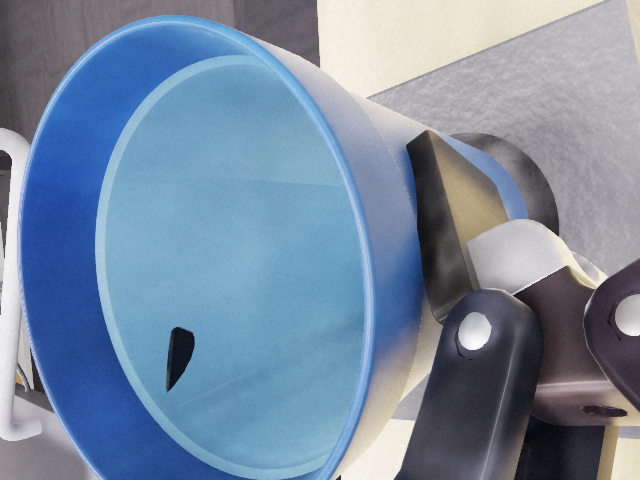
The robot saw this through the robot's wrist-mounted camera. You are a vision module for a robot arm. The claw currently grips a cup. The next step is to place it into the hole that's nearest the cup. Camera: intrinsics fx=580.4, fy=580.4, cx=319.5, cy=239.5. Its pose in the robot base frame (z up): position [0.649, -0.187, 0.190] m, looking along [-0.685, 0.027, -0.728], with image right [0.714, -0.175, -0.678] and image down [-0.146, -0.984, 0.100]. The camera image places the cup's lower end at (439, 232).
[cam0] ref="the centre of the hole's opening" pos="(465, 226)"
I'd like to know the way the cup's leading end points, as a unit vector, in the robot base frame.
[-0.14, 0.00, -0.99]
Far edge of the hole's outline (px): (390, 239)
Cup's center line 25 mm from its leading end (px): (405, 238)
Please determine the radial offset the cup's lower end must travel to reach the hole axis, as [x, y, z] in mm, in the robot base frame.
[-0.8, 0.4, 0.0]
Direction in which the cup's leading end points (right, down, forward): [0.57, -0.08, 0.82]
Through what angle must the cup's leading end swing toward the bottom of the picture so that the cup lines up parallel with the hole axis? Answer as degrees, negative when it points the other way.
0
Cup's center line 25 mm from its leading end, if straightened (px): (395, 240)
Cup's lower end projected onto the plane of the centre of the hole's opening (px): (467, 227)
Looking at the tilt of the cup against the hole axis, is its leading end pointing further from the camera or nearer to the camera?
Further
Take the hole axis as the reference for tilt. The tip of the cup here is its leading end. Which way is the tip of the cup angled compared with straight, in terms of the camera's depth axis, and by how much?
Away from the camera, 8°
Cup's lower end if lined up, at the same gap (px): (437, 231)
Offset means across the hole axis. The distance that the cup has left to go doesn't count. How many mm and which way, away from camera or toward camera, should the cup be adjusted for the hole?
0.8 mm away from the camera.
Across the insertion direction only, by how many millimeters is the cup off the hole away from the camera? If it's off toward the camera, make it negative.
-0.8 mm
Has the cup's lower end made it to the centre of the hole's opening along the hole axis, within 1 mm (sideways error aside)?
No
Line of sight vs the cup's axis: 24°
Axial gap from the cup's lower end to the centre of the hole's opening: 18.5 mm
